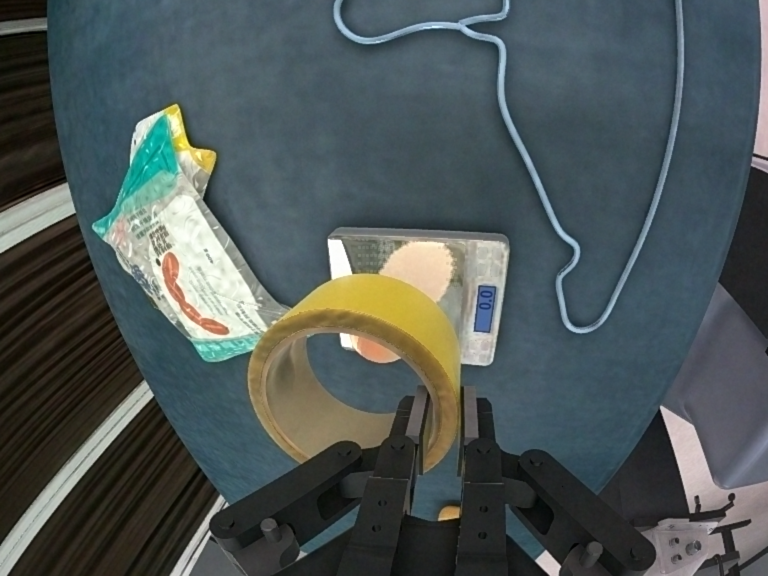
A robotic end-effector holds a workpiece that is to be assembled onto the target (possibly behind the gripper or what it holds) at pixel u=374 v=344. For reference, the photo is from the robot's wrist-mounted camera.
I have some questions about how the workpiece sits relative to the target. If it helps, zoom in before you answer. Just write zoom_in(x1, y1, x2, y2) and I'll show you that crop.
zoom_in(260, 240, 490, 470)
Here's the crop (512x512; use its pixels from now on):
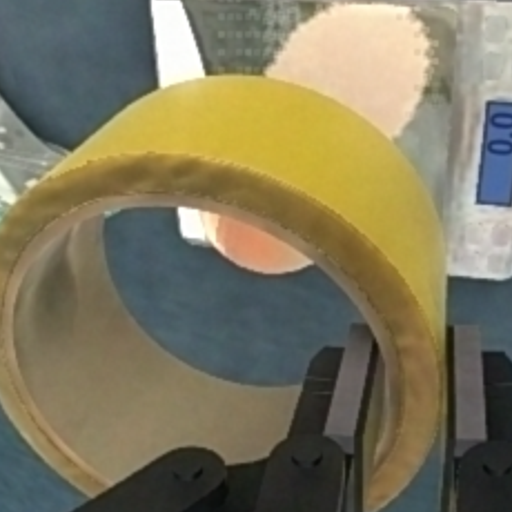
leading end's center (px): x=248, y=263
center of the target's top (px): x=255, y=231
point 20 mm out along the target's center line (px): x=233, y=279
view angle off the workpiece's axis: 32.4 degrees
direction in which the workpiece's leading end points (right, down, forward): [0.20, -0.31, 0.93]
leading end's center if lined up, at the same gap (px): x=239, y=266
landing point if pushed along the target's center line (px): x=264, y=228

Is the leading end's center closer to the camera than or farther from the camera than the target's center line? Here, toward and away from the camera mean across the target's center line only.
closer

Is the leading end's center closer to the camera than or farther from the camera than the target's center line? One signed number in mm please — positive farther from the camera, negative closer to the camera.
-3

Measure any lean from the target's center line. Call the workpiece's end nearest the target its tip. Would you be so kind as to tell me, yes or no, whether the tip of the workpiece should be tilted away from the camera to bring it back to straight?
No

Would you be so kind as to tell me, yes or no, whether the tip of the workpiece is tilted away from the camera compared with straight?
Yes
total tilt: 12.7 degrees
